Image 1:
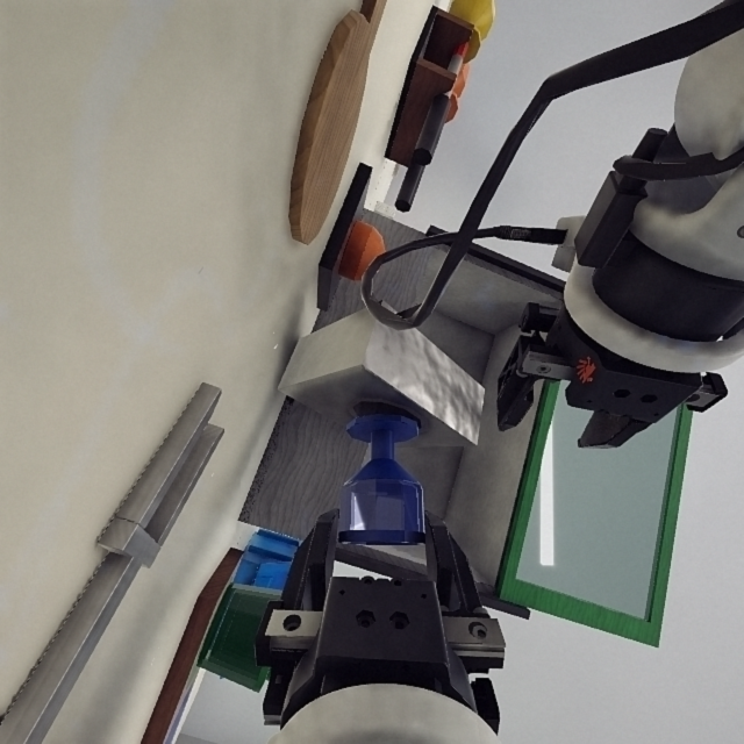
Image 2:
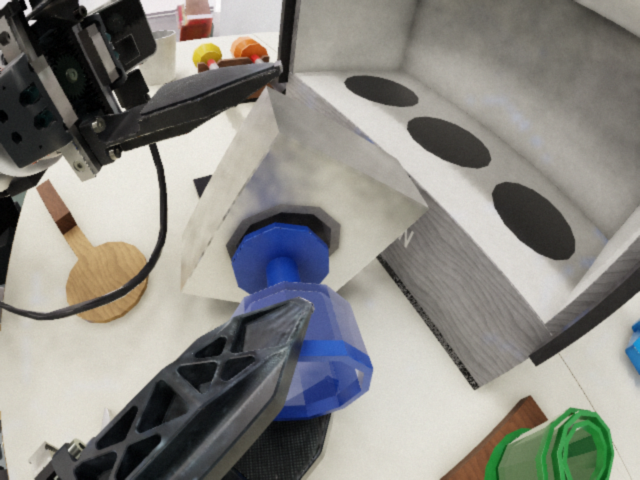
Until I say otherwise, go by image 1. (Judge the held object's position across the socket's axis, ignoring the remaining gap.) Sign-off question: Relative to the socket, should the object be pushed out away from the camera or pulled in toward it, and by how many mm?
Out away from the camera, 3 mm

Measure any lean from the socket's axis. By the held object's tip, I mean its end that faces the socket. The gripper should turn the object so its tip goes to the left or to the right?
So the tip goes to the right.

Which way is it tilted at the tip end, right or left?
left
